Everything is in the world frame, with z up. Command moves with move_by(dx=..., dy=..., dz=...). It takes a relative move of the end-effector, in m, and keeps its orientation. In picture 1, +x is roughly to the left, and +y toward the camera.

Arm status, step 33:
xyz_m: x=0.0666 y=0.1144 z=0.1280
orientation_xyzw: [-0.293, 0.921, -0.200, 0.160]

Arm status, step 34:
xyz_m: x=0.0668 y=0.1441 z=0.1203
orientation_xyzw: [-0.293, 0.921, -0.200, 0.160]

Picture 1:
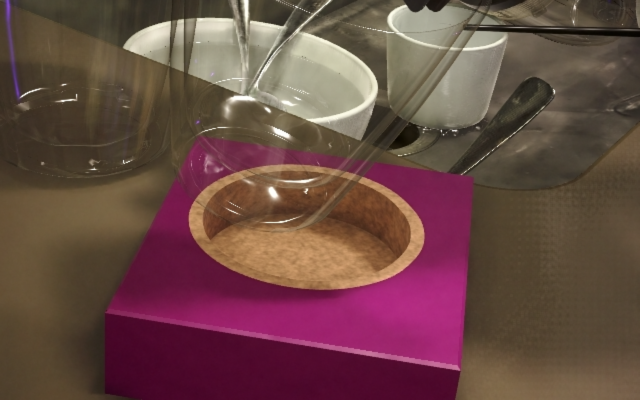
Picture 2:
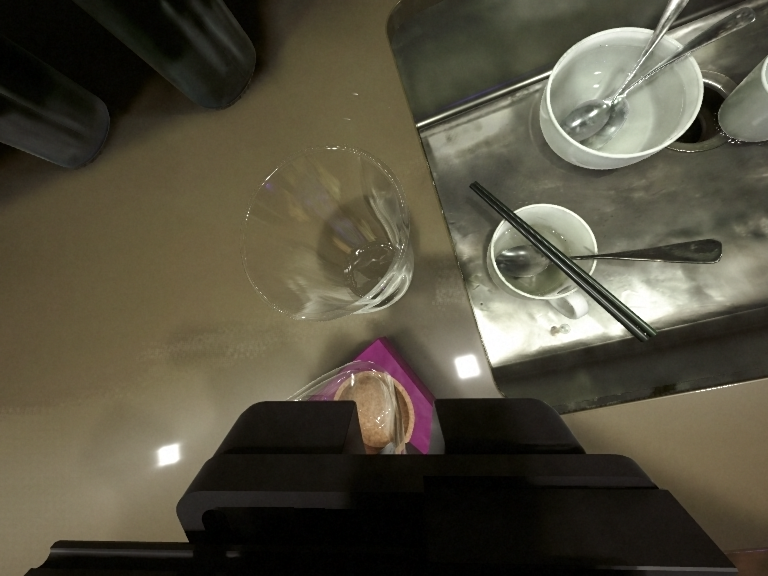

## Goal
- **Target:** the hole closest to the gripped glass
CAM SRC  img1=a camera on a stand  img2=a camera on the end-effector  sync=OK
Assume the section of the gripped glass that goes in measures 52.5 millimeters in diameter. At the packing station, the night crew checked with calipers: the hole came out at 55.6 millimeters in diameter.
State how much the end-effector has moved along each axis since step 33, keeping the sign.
x=0.0002 y=0.0297 z=-0.0077
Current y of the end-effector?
0.1441
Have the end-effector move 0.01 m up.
move_by(dx=0.0000, dy=0.0000, dz=0.0100)
